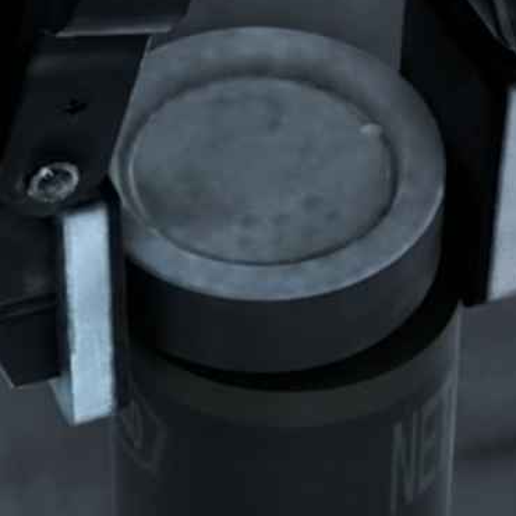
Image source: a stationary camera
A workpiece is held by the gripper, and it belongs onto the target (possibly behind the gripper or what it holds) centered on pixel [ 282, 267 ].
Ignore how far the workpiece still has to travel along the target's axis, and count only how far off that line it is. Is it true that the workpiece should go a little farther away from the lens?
Yes

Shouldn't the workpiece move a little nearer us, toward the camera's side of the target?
No

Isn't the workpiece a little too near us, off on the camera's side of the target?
Yes

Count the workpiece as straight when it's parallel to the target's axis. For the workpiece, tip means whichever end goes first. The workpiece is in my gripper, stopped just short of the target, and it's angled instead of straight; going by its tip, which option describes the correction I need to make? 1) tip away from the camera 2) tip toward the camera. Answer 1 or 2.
2

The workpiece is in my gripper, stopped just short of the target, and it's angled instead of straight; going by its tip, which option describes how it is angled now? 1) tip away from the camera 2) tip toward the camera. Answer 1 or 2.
1

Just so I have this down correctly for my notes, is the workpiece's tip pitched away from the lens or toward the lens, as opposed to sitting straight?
Away

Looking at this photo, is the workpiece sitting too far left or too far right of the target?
It's sitting too far left.

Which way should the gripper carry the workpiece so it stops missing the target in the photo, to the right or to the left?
It should carry it to the right.

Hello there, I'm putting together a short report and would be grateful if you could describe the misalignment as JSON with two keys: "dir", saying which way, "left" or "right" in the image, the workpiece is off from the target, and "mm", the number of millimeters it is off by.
{"dir": "left", "mm": 2.8}
